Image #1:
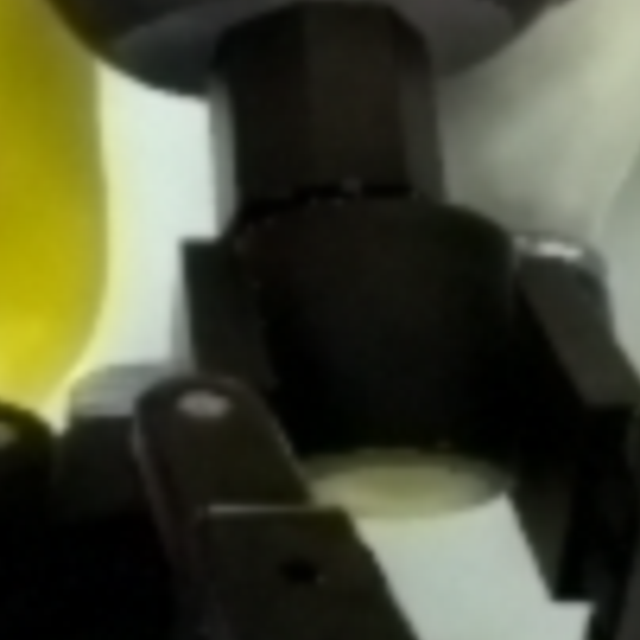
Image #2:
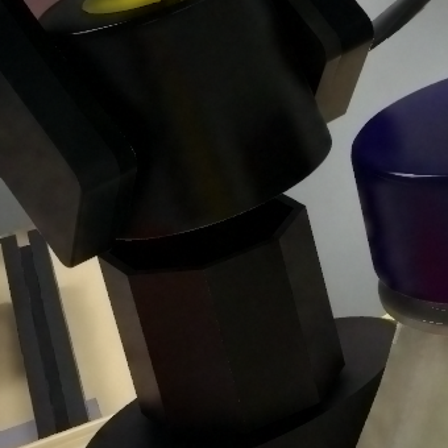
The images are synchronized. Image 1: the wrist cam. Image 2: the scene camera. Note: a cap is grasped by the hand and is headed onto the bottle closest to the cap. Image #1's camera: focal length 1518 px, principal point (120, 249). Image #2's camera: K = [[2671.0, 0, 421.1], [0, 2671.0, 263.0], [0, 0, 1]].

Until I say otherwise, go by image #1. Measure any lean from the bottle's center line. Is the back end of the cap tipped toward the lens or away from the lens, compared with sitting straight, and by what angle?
Toward the lens, 4°
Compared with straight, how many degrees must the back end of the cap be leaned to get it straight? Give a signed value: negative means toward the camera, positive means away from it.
+4°
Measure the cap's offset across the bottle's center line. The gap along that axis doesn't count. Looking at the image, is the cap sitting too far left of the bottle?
No
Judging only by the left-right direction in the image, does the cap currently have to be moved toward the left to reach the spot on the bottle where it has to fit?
Yes
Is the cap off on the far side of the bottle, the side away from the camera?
No
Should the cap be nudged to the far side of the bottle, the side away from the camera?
Yes
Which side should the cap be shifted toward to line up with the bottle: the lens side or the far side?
the far side
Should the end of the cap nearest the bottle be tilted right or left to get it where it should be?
left
